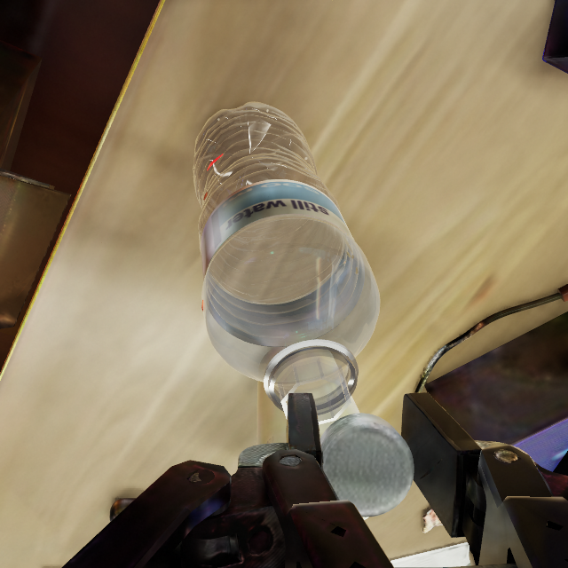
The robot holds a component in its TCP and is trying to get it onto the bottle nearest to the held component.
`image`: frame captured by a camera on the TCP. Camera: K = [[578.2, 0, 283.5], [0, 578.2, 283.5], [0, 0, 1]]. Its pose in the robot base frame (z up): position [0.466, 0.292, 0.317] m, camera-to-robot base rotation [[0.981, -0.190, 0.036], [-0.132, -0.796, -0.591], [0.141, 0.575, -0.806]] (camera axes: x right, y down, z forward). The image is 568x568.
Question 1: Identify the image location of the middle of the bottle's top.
[316, 402]

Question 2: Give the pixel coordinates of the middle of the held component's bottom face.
[360, 457]

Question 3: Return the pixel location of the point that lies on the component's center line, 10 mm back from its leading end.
[368, 472]

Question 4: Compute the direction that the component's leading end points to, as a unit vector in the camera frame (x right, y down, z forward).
[-0.08, -0.11, 0.99]

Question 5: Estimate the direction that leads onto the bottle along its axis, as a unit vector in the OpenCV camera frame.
[-0.14, -0.58, 0.81]

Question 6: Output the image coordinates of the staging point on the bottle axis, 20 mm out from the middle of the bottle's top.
[330, 457]

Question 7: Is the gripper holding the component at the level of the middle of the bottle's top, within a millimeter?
No

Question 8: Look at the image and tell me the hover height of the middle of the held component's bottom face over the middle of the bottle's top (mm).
15 mm

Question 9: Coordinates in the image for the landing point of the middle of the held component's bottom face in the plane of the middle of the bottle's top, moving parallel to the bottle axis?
[348, 418]

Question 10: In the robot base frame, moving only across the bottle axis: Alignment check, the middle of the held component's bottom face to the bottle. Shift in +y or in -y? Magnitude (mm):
+y, 10 mm

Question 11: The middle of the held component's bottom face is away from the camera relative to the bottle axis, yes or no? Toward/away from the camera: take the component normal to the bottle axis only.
Yes

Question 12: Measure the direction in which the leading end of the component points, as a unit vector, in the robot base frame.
[-0.02, -0.49, -0.87]

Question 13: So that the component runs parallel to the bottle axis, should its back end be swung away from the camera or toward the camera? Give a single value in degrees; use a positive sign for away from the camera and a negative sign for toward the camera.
29

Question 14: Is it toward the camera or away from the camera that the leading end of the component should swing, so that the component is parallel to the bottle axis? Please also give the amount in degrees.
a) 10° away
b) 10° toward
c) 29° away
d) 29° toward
d

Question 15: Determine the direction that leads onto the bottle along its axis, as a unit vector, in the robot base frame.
[0.00, 0.00, -1.00]
